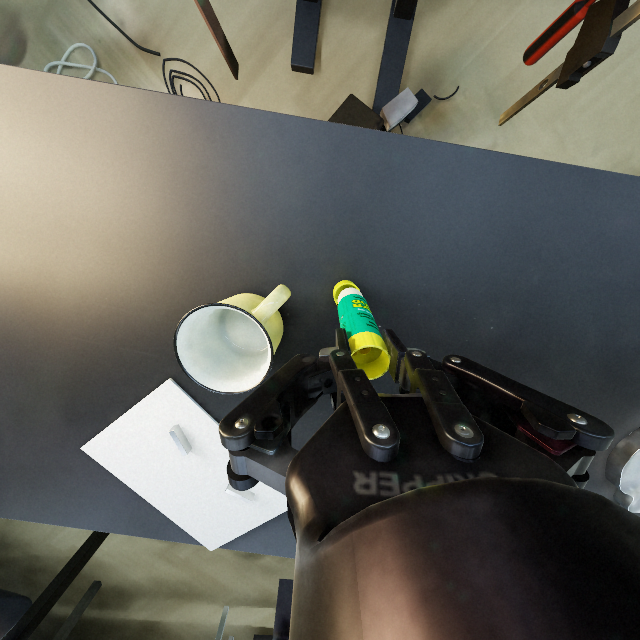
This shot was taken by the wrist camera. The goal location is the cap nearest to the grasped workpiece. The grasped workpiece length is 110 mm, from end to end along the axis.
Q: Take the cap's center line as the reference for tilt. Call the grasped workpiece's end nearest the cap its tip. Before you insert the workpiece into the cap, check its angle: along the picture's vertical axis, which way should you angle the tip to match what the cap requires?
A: Down
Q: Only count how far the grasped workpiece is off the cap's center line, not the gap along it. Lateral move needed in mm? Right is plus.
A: -1.8 mm
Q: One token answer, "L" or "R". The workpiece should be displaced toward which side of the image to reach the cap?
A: L
